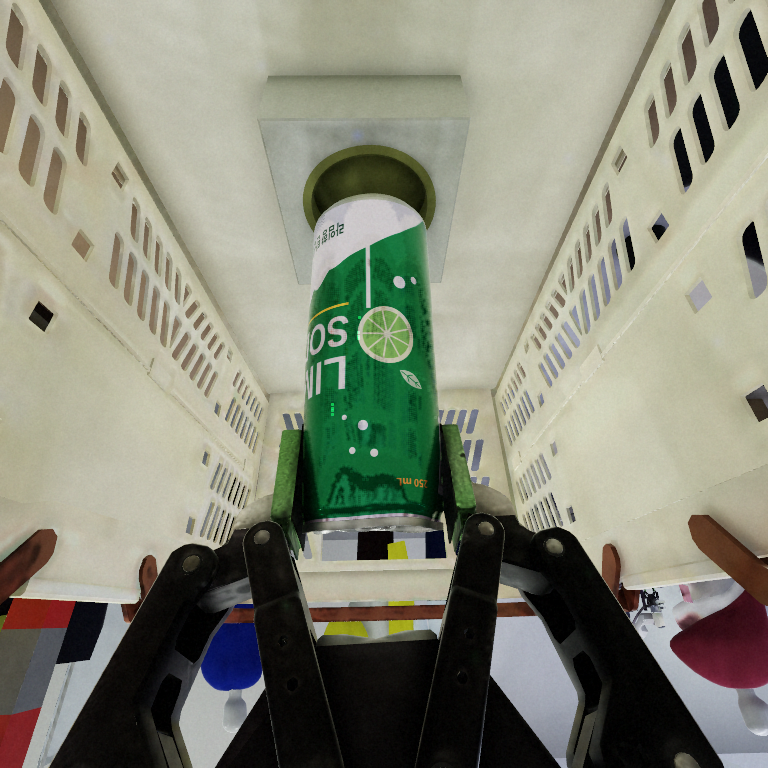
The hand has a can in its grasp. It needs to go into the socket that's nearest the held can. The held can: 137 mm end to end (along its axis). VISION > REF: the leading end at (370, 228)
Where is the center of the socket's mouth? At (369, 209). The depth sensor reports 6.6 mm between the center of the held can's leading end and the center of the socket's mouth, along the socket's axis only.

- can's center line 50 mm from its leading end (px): (371, 321)
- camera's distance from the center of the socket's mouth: 20.7 cm
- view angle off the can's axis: 49 deg
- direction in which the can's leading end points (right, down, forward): [-0.02, -0.94, 0.34]
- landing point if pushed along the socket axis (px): (370, 218)
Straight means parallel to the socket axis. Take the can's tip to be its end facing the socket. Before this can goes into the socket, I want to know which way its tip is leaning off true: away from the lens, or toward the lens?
Toward the lens
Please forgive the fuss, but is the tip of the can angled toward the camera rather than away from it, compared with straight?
Yes
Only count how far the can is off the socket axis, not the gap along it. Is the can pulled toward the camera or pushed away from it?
pushed
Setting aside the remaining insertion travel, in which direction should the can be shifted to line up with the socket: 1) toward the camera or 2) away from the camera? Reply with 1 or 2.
1
